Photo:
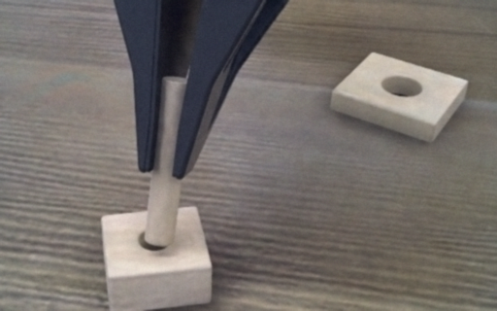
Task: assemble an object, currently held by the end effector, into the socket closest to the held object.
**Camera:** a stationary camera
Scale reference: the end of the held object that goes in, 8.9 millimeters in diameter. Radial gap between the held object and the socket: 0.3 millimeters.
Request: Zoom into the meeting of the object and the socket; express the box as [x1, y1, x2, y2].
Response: [90, 130, 250, 290]
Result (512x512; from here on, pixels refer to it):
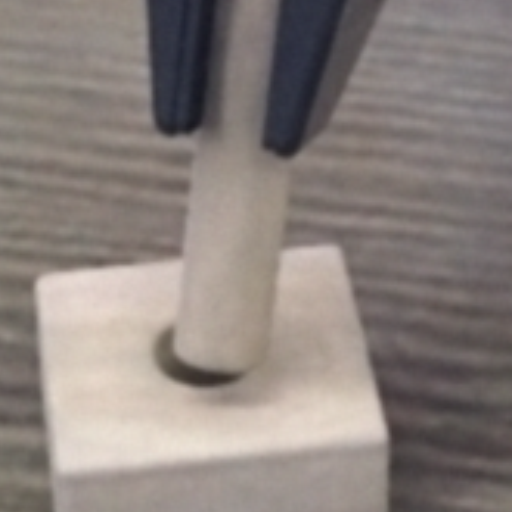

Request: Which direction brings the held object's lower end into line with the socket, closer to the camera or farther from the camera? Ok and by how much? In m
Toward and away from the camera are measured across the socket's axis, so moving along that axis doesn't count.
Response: Farther, 0.0041 m

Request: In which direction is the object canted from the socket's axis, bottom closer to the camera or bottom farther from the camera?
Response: Closer

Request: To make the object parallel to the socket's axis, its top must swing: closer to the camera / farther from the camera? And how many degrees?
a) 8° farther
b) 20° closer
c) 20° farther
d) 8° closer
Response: b

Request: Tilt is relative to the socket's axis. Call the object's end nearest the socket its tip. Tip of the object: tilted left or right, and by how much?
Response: Left by 7°

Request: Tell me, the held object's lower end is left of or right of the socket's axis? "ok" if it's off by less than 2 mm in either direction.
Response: ok

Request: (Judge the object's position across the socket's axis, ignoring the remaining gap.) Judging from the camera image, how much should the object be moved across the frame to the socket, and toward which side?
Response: 1.2 mm toward the left
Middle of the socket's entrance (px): x=207, y=348
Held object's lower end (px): x=220, y=357
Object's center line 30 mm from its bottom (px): x=255, y=44
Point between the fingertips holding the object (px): x=237, y=129
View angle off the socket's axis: 49°
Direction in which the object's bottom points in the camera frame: [-0.13, 0.96, 0.25]
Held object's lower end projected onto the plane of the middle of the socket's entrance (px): x=220, y=376
